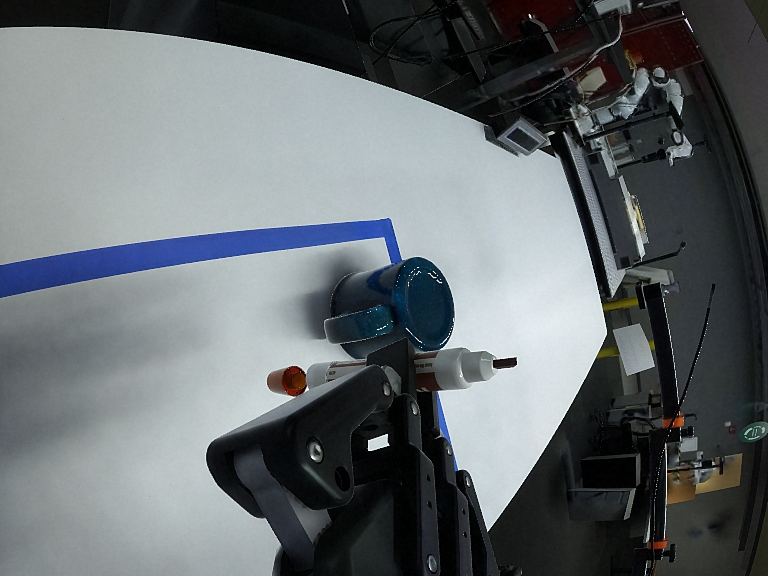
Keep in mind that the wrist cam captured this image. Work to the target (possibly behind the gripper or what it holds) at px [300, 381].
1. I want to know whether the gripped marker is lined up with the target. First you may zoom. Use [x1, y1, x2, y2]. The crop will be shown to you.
[270, 320, 370, 420]
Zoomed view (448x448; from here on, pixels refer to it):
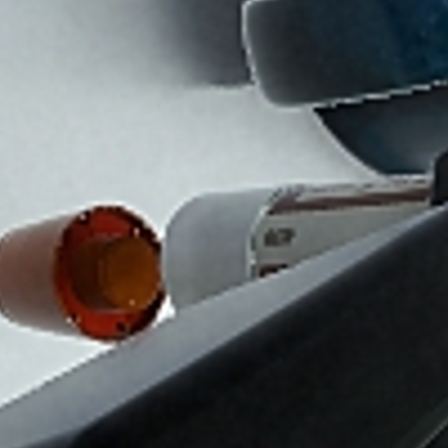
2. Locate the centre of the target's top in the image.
(134, 273)
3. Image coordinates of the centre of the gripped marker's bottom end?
(214, 264)
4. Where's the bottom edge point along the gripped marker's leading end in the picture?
(219, 336)
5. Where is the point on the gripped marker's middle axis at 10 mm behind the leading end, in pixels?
(269, 261)
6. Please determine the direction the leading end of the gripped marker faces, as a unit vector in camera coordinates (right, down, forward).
[-0.77, 0.20, 0.61]
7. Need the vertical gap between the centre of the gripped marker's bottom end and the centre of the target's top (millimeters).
18.7 mm
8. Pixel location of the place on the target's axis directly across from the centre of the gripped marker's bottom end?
(217, 269)
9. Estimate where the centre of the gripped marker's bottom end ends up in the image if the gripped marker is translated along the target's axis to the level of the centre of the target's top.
(131, 268)
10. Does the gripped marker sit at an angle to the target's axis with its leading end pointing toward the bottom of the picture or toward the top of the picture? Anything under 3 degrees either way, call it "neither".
neither
